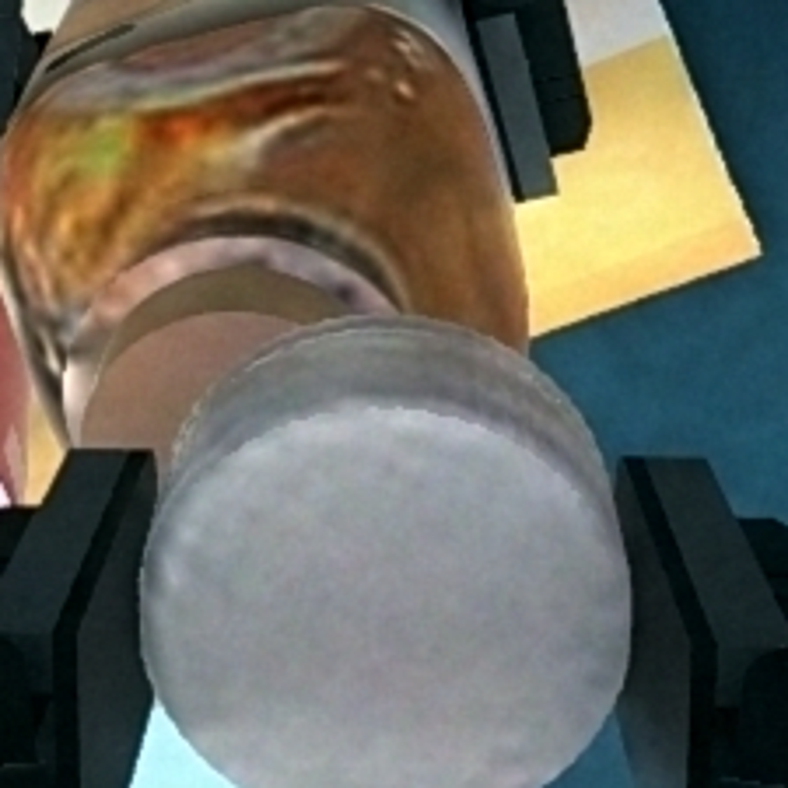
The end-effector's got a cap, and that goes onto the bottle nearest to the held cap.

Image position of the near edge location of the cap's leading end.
(404, 312)
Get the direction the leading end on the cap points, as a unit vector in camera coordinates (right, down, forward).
[0.05, -0.29, 0.96]
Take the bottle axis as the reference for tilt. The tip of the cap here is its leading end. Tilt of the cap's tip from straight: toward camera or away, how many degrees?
Away, 4.0°
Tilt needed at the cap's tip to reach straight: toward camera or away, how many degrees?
Toward, 4.0°
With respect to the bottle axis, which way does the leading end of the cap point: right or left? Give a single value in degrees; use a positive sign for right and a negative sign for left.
0.4
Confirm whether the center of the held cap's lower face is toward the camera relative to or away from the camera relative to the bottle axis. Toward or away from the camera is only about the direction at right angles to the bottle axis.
toward
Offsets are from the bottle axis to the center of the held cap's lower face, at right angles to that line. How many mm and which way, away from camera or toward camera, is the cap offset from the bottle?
10.5 mm toward the camera.
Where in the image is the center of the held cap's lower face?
(384, 519)
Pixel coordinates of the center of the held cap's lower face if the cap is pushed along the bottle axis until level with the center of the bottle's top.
(386, 376)
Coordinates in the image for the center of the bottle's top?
(237, 456)
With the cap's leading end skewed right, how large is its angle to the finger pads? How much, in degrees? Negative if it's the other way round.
0.1
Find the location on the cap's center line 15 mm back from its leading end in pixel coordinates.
(383, 618)
